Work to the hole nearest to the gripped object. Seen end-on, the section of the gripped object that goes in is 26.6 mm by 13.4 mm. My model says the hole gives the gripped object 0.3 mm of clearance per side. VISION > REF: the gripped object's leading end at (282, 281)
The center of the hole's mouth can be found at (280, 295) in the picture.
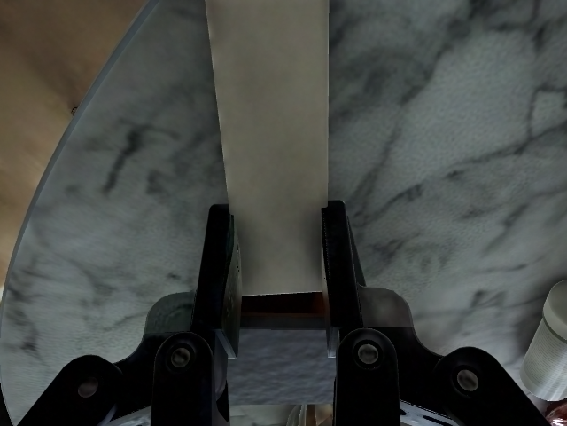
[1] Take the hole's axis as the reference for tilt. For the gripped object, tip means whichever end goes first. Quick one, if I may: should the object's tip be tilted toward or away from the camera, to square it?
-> Away
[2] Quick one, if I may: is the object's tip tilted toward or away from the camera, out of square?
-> Toward
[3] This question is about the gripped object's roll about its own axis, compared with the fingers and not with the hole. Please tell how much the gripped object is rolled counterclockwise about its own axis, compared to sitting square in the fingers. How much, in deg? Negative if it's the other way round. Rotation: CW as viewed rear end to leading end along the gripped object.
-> 3
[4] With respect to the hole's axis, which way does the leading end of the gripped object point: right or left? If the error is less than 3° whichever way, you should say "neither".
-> right
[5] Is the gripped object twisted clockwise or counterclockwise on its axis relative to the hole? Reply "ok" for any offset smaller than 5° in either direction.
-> ok
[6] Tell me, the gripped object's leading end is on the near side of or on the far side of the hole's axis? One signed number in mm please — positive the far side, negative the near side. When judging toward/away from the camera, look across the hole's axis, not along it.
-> -2.0
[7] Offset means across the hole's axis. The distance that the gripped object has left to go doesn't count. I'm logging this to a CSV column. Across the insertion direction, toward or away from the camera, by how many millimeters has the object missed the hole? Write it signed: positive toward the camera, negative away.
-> 2.0
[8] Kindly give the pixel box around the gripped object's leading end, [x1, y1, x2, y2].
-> [239, 266, 327, 297]
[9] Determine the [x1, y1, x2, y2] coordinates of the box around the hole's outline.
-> [239, 277, 323, 313]
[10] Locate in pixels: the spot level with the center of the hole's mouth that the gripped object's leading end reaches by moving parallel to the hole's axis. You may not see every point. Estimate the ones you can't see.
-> (279, 299)
